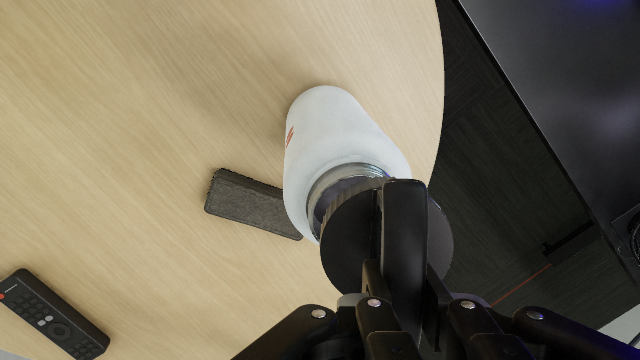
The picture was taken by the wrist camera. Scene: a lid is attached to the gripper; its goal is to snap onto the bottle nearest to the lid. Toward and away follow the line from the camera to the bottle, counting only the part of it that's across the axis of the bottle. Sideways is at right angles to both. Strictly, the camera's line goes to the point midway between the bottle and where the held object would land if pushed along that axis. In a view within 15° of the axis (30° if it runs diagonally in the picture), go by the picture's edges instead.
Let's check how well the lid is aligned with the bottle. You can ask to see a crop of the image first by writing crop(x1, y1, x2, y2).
crop(280, 80, 560, 360)
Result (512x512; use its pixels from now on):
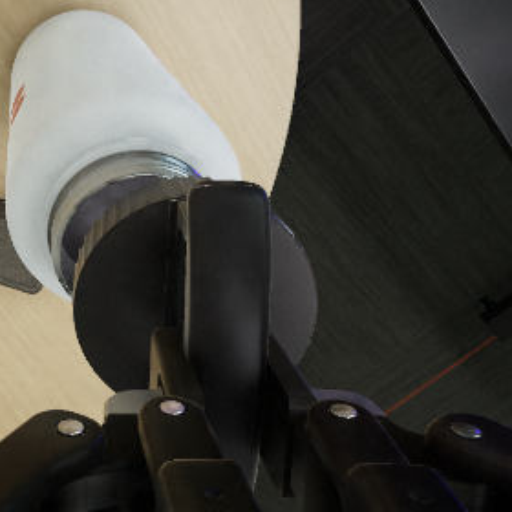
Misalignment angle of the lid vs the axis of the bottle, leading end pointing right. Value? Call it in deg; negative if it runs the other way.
2
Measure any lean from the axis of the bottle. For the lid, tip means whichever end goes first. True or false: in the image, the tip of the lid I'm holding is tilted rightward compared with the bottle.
True
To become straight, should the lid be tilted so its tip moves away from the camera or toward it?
It should be tilted so its tip moves toward the camera.
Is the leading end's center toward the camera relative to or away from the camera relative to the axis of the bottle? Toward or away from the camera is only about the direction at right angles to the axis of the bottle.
Away
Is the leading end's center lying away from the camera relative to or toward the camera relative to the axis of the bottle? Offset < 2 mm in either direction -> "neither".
Away
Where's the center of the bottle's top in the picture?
[141, 252]
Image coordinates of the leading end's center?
[184, 281]
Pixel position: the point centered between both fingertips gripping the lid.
[208, 364]
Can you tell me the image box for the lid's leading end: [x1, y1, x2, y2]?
[74, 175, 295, 377]
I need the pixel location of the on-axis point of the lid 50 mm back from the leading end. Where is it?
[213, 368]
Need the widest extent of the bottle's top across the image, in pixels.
174 px
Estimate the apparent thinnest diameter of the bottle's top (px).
150 px
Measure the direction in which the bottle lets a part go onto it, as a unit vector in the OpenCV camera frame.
[-0.07, -0.39, 0.92]
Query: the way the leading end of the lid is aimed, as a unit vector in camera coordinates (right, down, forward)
[0.02, -0.27, 0.96]
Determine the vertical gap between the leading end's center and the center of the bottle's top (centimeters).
1.69 cm
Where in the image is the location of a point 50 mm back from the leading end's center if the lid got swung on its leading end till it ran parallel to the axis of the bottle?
[231, 389]
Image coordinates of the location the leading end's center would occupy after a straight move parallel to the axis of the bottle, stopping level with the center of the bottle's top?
[172, 254]
